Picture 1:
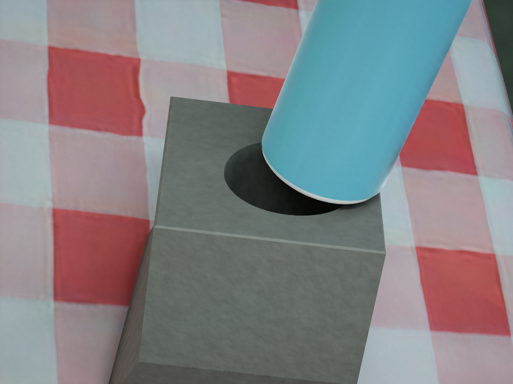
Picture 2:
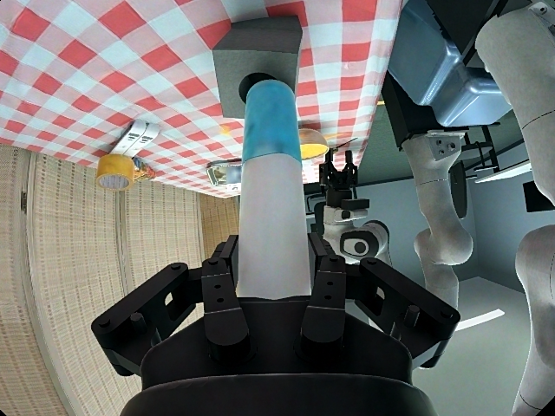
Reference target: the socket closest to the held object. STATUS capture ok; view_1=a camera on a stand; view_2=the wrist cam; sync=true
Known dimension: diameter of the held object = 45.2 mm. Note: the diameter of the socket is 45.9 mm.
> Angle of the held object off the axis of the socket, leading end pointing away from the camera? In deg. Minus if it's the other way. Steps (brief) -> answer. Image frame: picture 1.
If it were straight, the held object would be seen about 58° from end-on
It's seen about 56° from end-on
Its back end leans 58 - 56 = 2° closer to the camera, so its leading end points farther from the camera
Answer: 2

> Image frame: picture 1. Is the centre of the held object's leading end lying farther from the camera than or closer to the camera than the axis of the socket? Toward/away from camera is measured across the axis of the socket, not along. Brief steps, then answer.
Picture 1: leading end at (320, 165), socket at (288, 177)
Picture 2: leading end at (270, 96), socket at (261, 92)
Let g be the gap along the axis, d the offset away from picture 1's camera, and s the offset to the right in picture 1
s ≈ 9.9 mm
In picture 1 it looks 5.9 mm out along the axis: 0.84 g + 0.54 d - 0.01 s = 5.9
In picture 2 it looks 0.9 mm out along the axis: 0.59 g - 0.8 d - 0.16 s = 0.9
Solving: g = 6.2 mm, d = 1.5 mm
Answer: Farther

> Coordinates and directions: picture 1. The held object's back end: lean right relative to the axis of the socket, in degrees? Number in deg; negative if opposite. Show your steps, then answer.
Leading end at (320, 165)
50 mm back along its center line: (371, 49)
If it were straight, that would be at (343, 38)
The difference has a component of 28.7 px right
At about 3.07 px/mm, that's 28.7 / 3.07 = 9.3 mm
Its back end leans asin(9.3 / 50) = 11° that way, so its leading end points left
Answer: 11
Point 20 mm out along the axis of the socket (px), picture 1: (297, 129)
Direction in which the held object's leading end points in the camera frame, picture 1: [-0.30, 0.75, 0.59]
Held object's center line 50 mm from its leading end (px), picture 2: (271, 134)
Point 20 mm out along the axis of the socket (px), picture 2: (256, 104)
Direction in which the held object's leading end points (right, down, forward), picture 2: [-0.03, -0.91, 0.41]
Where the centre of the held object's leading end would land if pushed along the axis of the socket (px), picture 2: (271, 93)
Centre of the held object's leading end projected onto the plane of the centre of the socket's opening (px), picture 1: (317, 180)

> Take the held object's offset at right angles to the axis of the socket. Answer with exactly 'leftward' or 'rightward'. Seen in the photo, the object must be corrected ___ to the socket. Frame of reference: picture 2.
leftward

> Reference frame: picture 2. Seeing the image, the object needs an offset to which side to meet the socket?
The left

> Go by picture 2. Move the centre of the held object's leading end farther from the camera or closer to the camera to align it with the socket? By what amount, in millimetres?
Farther, 3.0 mm

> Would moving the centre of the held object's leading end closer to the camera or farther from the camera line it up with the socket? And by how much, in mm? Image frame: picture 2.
Farther, 3.0 mm
